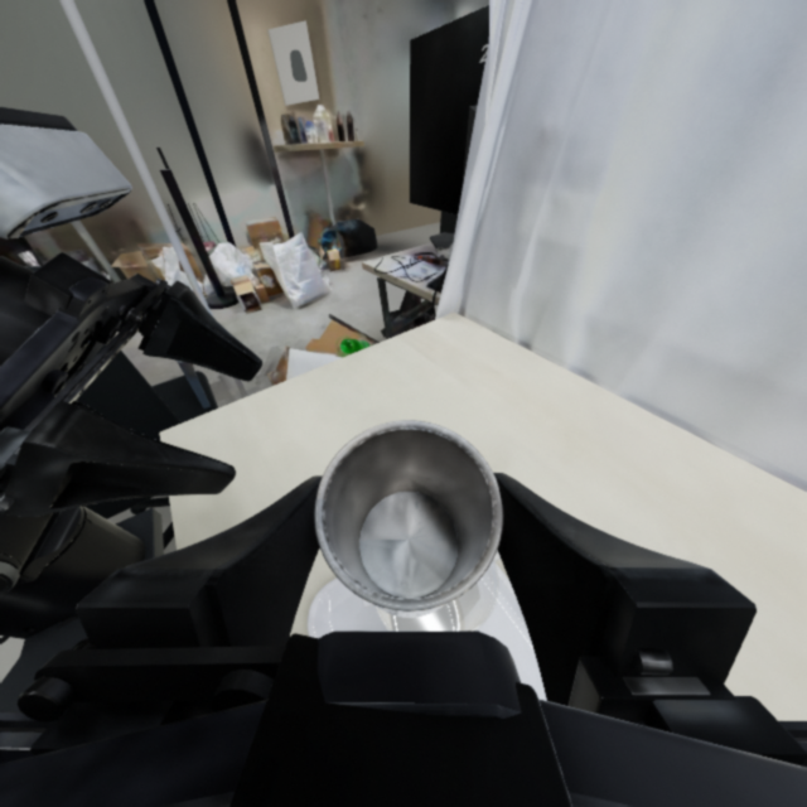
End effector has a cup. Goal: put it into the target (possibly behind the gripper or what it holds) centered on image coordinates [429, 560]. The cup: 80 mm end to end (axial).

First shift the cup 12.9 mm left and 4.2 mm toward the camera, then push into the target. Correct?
No. That move goes the wrong way. Swing the cup's back end 8 deg away from the camera, pivoting on its leading end. Move the cup 12.9 mm right and 4.2 mm toward the camera. Then slide it straight in.
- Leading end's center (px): (408, 544)
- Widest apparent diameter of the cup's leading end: 130 px
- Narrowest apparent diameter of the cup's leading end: 117 px
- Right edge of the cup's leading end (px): (467, 549)
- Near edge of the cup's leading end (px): (404, 617)
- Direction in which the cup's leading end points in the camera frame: [0.02, 0.62, 0.79]
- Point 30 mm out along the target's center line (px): (432, 541)
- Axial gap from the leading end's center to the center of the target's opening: 10.9 mm
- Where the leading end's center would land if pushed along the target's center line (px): (409, 551)
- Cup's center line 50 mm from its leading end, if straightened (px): (407, 504)
